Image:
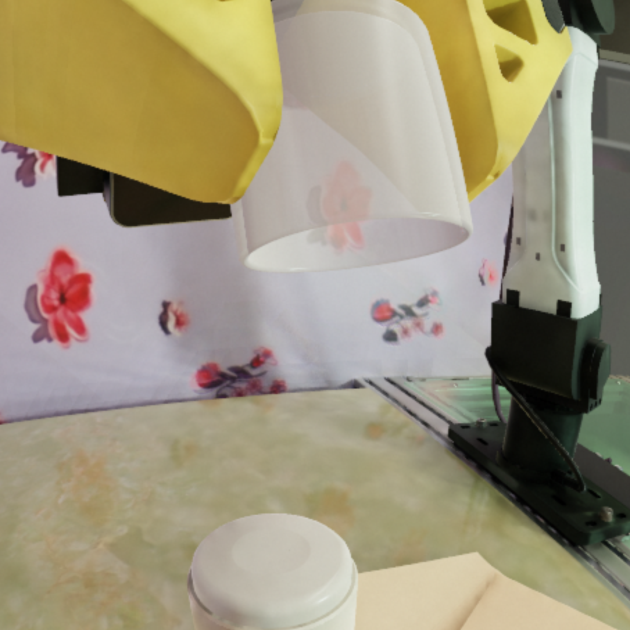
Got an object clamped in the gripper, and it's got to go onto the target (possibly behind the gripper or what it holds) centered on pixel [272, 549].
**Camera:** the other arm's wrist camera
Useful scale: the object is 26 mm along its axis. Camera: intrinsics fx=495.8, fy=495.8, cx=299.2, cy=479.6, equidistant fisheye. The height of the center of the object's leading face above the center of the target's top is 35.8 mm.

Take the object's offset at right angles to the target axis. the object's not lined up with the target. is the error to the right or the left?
to the right

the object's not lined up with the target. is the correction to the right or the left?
to the left

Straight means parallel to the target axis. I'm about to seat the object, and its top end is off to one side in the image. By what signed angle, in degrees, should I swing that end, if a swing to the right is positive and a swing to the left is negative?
9°

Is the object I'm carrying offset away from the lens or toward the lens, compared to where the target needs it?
It's offset away from the lens.

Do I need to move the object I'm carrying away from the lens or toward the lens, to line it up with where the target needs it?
I need to move it toward the lens.

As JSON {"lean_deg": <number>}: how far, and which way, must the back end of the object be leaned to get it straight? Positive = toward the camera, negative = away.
{"lean_deg": 14}
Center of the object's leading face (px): (356, 249)
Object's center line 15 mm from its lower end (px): (335, 128)
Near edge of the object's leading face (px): (364, 218)
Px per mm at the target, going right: 7.9
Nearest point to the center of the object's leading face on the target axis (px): (268, 248)
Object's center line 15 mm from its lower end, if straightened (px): (359, 117)
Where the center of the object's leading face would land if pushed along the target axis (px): (342, 531)
